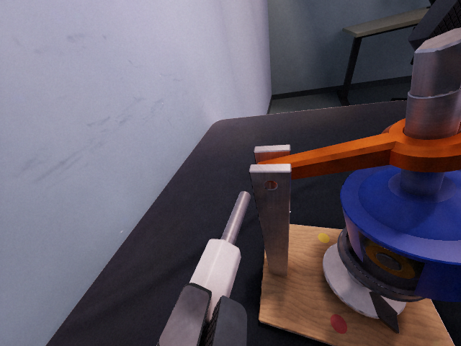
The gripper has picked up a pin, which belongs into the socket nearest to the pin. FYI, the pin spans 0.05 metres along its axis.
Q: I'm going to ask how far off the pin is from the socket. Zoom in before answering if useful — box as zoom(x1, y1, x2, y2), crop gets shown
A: zoom(190, 160, 290, 260)
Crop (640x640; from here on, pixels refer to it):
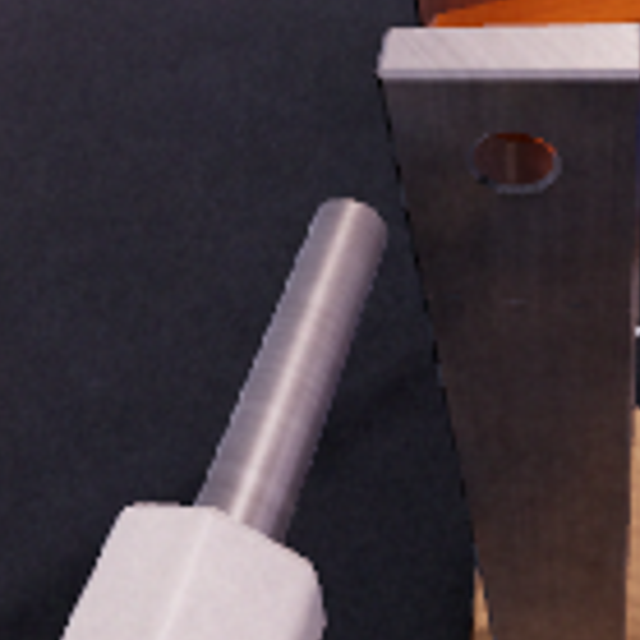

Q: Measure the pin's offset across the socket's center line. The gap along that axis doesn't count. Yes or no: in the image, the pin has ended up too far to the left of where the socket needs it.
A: Yes

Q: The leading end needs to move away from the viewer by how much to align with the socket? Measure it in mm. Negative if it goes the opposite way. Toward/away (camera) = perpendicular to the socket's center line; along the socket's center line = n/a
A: -2.4

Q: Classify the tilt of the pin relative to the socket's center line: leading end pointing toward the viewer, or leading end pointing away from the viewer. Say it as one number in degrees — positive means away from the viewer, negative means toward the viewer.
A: 1
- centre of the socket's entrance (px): [512, 162]
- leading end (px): [355, 217]
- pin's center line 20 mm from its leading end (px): [271, 438]
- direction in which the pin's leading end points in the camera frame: [0.35, -0.65, 0.67]
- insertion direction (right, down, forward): [0.25, -0.69, 0.68]
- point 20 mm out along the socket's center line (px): [490, 381]
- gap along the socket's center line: 6.7 mm
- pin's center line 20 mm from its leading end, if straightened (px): [300, 449]
